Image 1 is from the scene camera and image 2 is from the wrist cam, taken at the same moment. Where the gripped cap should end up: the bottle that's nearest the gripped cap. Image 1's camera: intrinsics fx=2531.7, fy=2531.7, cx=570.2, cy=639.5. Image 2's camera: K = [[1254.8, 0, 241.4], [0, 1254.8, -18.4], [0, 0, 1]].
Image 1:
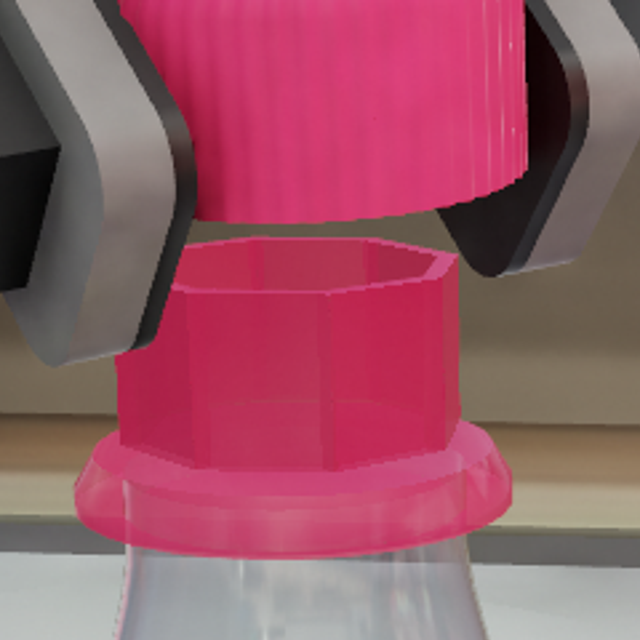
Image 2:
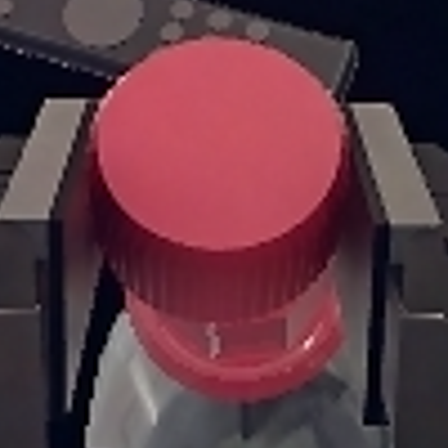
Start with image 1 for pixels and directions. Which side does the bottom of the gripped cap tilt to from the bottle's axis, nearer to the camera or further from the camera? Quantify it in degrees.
5° further
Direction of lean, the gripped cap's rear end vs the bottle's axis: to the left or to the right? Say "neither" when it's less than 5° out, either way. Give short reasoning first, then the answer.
Bottom at [312, 170]
10 mm back along its center line: [303, 27]
If it were straight, that would be at [308, 25]
The difference has a component of 4.8 px to the left
At about 14.52 px/mm, that's 4.8 / 14.52 = 0.3 mm
Its rear end leans asin(0.3 / 10) = 2° that way, so its bottom points to the right
Final answer: neither
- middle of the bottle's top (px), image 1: [287, 263]
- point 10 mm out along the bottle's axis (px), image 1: [283, 121]
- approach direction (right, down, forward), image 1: [0.00, 0.95, 0.31]
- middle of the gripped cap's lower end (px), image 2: [217, 205]
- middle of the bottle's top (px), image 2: [235, 232]
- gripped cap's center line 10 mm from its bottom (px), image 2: [218, 164]
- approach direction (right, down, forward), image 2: [0.05, 0.56, 0.83]
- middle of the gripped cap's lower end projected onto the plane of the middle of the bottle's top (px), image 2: [221, 226]
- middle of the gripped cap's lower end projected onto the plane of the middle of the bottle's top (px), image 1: [315, 263]
